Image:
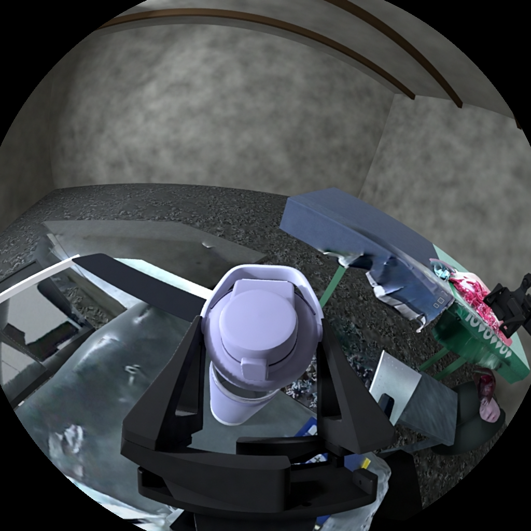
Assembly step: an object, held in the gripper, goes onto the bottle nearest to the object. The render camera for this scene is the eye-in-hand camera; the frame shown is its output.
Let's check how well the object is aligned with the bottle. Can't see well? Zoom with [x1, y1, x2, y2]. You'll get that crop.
[170, 260, 360, 450]
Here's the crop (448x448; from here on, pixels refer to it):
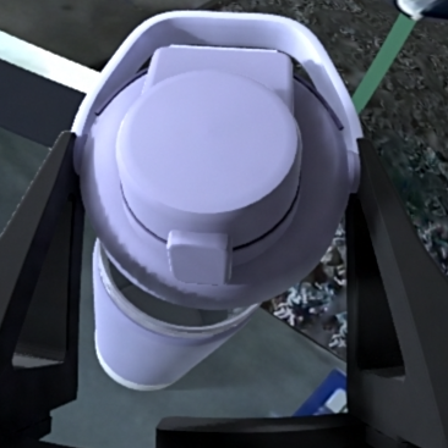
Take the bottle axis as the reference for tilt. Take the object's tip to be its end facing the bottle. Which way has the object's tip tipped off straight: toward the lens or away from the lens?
Away from the lens, by 5°.
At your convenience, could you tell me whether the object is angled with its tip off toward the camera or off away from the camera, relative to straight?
Away
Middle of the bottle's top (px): (190, 245)
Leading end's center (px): (216, 192)
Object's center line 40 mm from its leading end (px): (213, 103)
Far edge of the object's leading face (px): (251, 103)
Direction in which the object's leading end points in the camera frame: [0.00, 0.77, 0.64]
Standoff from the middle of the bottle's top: 4.0 cm
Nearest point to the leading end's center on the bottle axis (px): (213, 192)
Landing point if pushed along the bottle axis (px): (192, 245)
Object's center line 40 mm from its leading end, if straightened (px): (253, 103)
